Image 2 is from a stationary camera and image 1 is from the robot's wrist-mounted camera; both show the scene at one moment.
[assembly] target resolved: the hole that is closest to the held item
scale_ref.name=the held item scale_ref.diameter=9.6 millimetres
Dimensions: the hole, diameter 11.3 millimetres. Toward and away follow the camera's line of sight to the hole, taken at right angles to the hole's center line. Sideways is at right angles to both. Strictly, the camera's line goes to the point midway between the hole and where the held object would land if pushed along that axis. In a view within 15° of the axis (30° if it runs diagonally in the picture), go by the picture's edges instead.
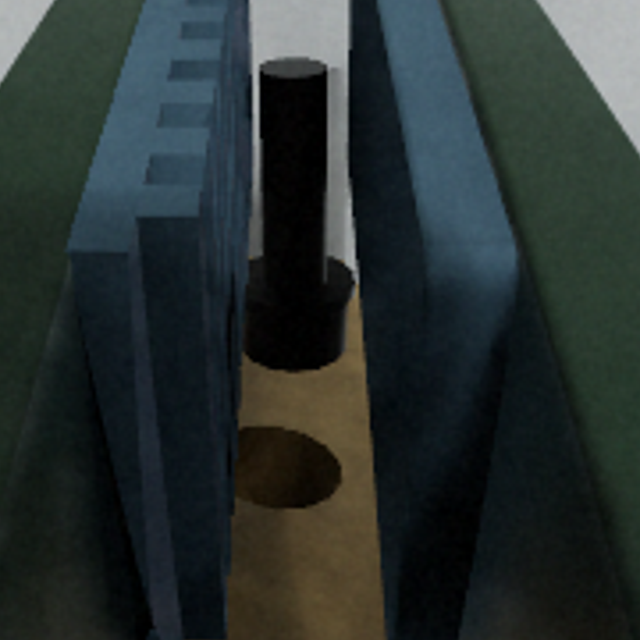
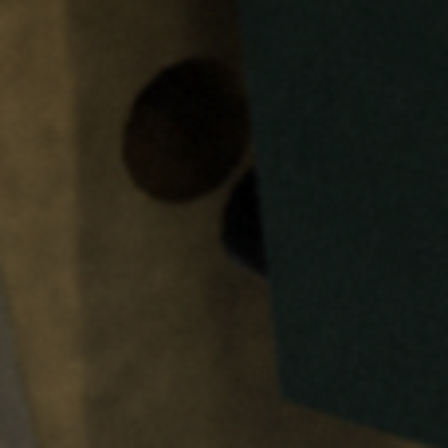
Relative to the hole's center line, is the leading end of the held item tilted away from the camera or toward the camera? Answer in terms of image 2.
Toward

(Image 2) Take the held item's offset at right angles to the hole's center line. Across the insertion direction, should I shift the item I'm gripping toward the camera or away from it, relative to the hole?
I should shift it toward the camera.

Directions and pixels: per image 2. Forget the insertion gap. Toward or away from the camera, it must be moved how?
Toward the camera

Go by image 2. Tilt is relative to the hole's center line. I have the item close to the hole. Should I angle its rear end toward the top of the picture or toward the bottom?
Bottom

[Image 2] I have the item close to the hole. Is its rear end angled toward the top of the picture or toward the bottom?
Top

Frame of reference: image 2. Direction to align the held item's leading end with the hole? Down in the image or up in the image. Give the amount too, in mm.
Up, 2 mm

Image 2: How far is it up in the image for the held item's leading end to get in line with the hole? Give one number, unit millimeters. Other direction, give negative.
2
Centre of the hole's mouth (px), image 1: [275, 465]
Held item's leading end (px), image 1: [294, 344]
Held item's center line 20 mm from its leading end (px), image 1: [293, 106]
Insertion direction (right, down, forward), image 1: [-0.14, 0.95, 0.28]
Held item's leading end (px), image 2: [266, 213]
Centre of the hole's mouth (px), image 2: [189, 130]
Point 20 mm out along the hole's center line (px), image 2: [342, 228]
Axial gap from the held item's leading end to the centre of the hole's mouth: 10 mm
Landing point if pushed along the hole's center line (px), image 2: [188, 163]
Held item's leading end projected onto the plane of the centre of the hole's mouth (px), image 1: [274, 447]
